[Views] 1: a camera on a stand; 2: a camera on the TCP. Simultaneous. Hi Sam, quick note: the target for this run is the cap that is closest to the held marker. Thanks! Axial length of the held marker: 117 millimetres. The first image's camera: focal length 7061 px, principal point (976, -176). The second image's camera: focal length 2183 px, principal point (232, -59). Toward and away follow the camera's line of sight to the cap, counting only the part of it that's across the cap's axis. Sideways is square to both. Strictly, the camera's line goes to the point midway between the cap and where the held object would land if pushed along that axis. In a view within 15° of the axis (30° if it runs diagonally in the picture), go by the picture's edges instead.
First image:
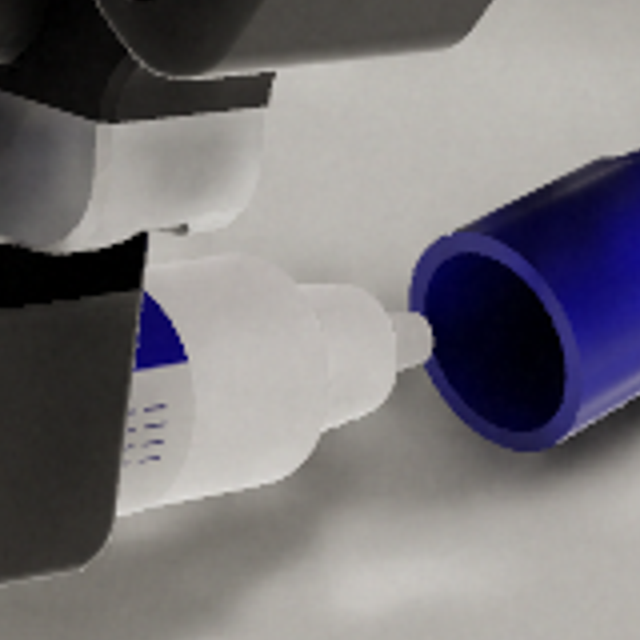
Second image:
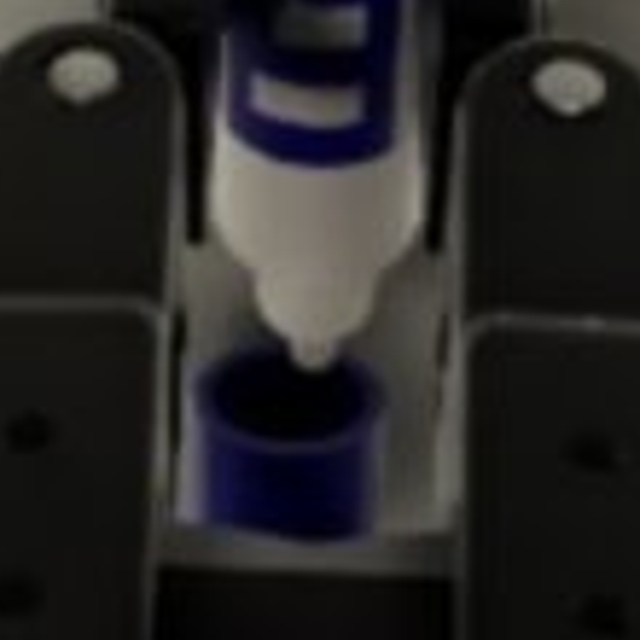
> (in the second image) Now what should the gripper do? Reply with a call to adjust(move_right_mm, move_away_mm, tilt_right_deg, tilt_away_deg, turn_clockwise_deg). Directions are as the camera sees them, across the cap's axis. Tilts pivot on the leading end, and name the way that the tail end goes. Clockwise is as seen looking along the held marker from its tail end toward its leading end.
adjust(-2.0, 2.5, 0, 16, 0)
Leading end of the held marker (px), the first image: (414, 338)
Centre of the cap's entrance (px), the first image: (495, 342)
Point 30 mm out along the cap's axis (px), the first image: (218, 494)
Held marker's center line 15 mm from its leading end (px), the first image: (277, 363)
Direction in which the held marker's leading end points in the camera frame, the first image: [0.62, -0.07, 0.78]
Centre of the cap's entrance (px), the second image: (289, 395)
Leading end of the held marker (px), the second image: (312, 352)
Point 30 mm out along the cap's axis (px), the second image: (298, 115)
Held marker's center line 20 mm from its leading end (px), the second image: (317, 200)
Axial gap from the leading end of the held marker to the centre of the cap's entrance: 0.66 cm
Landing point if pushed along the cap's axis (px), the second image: (310, 412)
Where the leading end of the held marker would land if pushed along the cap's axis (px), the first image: (473, 306)
